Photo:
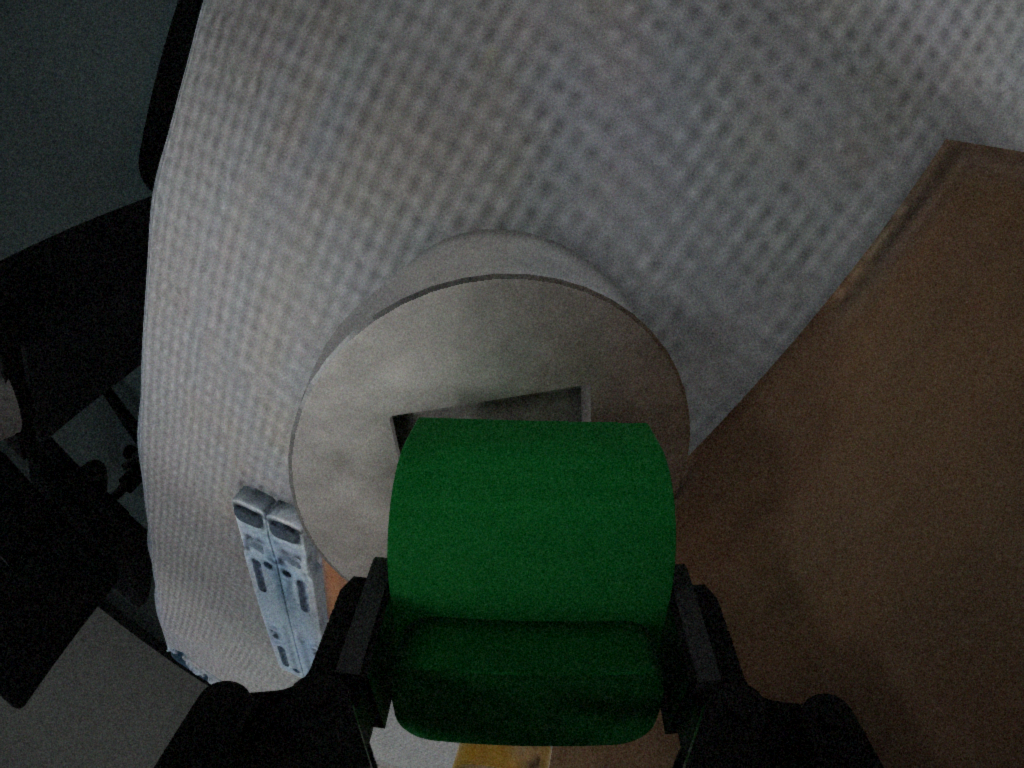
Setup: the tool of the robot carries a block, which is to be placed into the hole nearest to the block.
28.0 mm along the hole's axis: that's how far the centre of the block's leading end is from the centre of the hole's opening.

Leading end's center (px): [530, 521]
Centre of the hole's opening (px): [501, 484]
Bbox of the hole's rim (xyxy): [388, 384, 590, 567]
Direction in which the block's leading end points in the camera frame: [0.03, -0.29, 0.96]
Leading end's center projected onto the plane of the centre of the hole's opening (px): [511, 468]
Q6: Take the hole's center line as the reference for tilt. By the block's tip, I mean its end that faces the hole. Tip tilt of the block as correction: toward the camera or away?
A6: As correction, the tip should be tilted 10° toward the camera.
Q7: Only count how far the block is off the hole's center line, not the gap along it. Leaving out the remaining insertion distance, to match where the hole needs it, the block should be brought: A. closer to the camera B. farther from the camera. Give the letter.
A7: B
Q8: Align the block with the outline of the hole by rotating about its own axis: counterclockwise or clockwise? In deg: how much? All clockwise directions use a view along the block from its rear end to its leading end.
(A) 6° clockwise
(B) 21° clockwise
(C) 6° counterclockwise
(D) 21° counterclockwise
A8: C
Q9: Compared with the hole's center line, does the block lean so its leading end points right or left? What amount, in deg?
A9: Right, 11°
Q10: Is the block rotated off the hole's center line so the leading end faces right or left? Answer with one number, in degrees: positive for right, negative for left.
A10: 11
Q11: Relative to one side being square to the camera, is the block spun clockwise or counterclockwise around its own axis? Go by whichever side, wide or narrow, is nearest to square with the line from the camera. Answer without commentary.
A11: Clockwise
